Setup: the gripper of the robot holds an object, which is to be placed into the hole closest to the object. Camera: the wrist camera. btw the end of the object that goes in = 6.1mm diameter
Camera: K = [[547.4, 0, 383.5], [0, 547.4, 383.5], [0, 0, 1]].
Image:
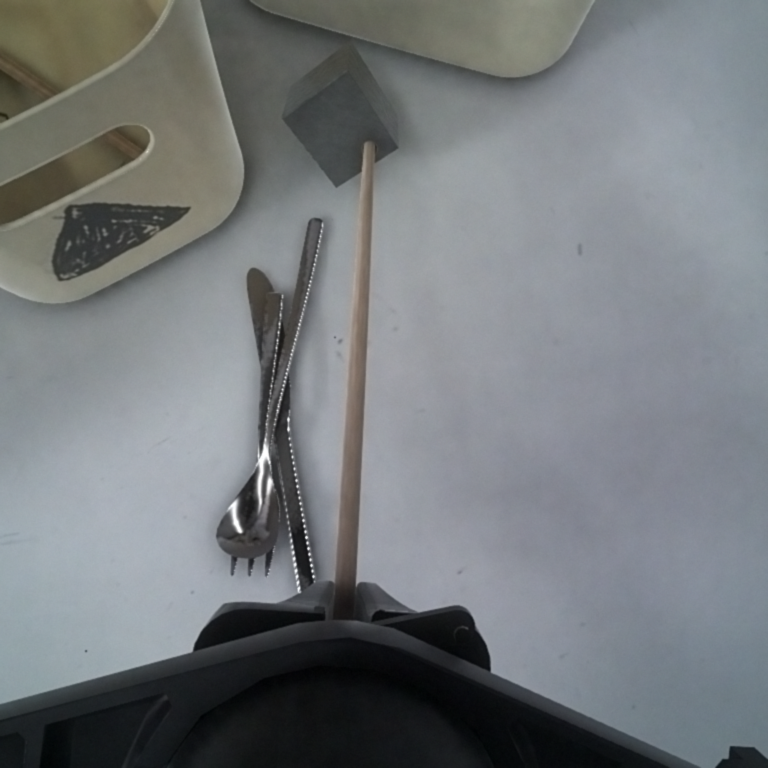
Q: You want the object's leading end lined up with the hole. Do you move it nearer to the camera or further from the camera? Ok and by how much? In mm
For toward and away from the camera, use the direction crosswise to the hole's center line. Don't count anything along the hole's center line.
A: further, 4.0 mm

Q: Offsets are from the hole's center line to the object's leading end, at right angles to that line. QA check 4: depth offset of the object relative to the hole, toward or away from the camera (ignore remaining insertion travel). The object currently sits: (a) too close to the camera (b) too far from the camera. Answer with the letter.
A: a

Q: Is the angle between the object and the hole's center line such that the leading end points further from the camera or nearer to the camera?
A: nearer

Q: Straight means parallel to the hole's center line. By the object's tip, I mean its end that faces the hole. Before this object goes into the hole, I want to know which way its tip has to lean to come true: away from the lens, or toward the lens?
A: Away from the lens

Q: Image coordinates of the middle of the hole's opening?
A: (369, 149)

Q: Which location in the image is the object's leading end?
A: (369, 144)

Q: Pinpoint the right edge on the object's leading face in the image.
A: (375, 145)

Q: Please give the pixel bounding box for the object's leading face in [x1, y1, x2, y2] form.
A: [364, 140, 375, 149]

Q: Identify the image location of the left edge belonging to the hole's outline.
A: (362, 148)

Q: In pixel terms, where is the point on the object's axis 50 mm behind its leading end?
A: (365, 216)

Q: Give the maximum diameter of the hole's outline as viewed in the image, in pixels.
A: 15 px

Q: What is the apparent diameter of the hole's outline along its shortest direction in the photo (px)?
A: 14 px

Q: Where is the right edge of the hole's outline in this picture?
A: (377, 149)

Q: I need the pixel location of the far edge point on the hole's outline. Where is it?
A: (369, 156)

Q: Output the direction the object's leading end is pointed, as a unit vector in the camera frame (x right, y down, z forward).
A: [0.03, -0.88, 0.47]

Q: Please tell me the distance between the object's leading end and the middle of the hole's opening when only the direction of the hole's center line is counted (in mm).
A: 3.7 mm

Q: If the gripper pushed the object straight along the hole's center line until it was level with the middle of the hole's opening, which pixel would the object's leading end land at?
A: (369, 141)

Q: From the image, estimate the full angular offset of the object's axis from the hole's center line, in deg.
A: 13°
